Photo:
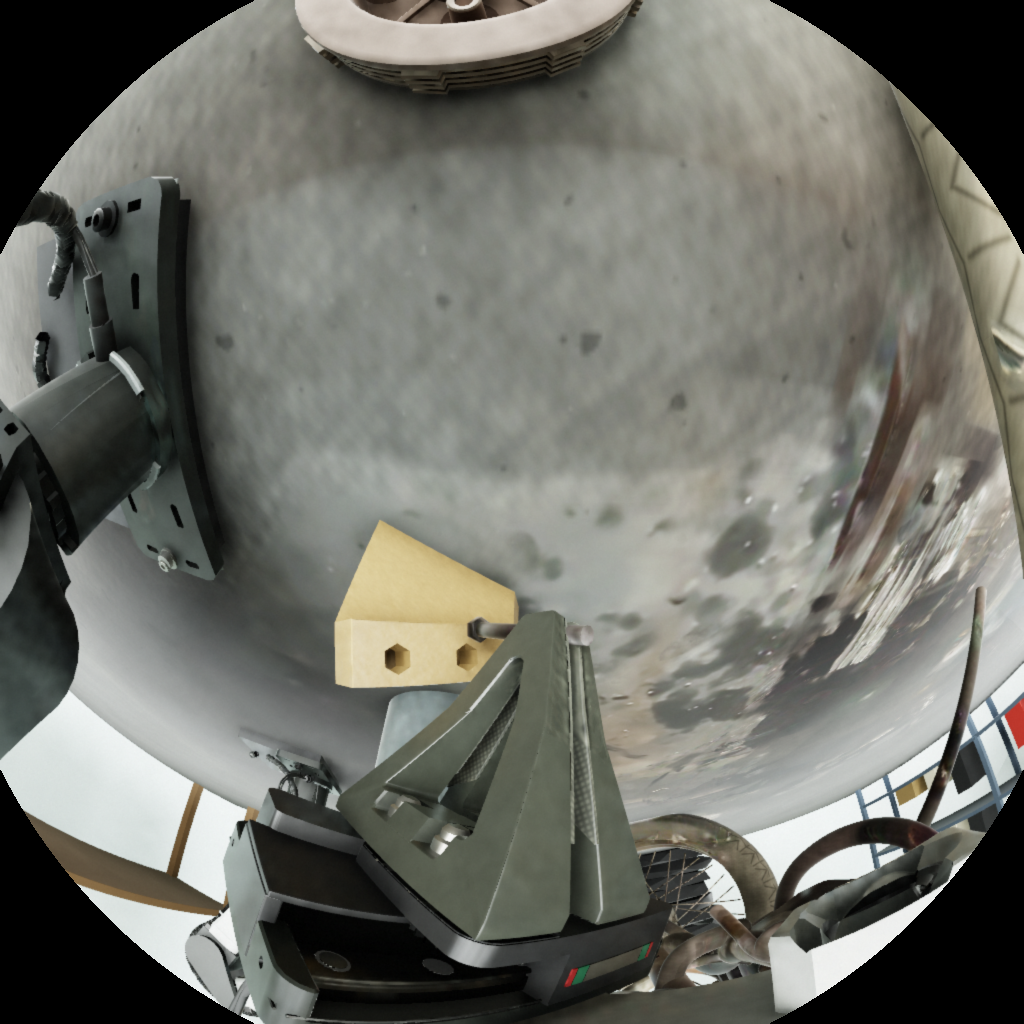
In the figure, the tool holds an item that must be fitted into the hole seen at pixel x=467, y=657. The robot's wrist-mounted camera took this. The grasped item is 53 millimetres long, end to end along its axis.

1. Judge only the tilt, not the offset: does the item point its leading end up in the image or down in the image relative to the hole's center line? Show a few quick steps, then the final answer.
Leading end at [475, 629]
50 mm back along its center line: [578, 635]
If it were straight, that would be at [586, 611]
The difference has a component of 22.3 px down in the image
At about 3.7 px/mm, that's 22.3 / 3.7 = 6.0 mm
Its tail end leans asin(6.0 / 50) = 7° that way, so its leading end points up in the image
=> up

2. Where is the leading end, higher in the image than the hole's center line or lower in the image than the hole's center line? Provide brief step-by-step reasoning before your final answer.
Leading end at [475, 629], hole at [467, 657]
Gap along the axis ≈ 4.4 mm
Pushed straight in, it lands at [468, 630]
Its miss has a component of 26.9 px up in the image
Scale that way ≈ 2.69 px/mm
Offset = 26.9 / 2.69 = 10.0 mm
=> higher

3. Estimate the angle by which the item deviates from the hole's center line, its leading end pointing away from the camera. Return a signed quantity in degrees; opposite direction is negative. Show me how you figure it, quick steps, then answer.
If it were straight, the item would be seen about 37° from end-on
It's seen about 33° from end-on
Its tail end leans 37 - 33 = 4° towards the camera, so its leading end points away from the camera
=> 4

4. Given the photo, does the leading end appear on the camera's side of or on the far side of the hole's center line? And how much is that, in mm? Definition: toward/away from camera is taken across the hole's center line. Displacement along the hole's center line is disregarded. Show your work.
Leading end at [475, 629], hole at [467, 657]
Gap along the axis ≈ 4.4 mm
Pushed straight in, it lands at [468, 630]
Its miss has a component of 4.0 px away from the camera
Scale that way ≈ 2.22 px/mm
Offset = 4.0 / 2.22 = 1.8 mm
=> 1.8 mm to the far side
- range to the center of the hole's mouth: 14.7 cm
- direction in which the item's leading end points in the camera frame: [-0.61, 0.20, 0.77]
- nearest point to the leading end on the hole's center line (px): [474, 657]
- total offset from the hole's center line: 10.1 mm
